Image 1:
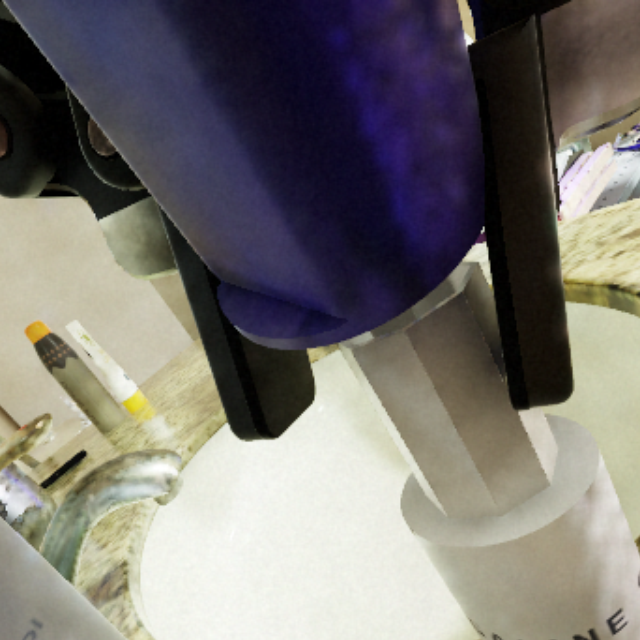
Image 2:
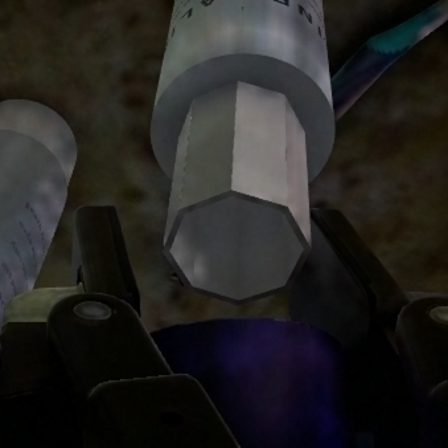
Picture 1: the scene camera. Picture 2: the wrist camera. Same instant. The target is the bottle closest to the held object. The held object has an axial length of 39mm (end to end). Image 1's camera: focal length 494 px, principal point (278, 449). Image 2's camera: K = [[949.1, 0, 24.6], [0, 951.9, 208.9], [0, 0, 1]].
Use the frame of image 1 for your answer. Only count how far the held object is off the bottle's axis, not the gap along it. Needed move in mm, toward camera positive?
-10.4 mm

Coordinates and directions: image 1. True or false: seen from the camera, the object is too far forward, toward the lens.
True

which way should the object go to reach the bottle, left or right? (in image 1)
right

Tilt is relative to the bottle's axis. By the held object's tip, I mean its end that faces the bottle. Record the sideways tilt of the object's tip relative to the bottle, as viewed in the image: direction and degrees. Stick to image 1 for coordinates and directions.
Left, 2°

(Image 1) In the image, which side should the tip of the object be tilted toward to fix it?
Right

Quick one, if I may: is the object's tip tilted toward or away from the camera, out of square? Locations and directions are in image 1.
Away

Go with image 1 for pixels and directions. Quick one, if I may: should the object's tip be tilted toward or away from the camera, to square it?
Toward

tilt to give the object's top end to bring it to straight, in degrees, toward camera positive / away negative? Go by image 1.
-27°
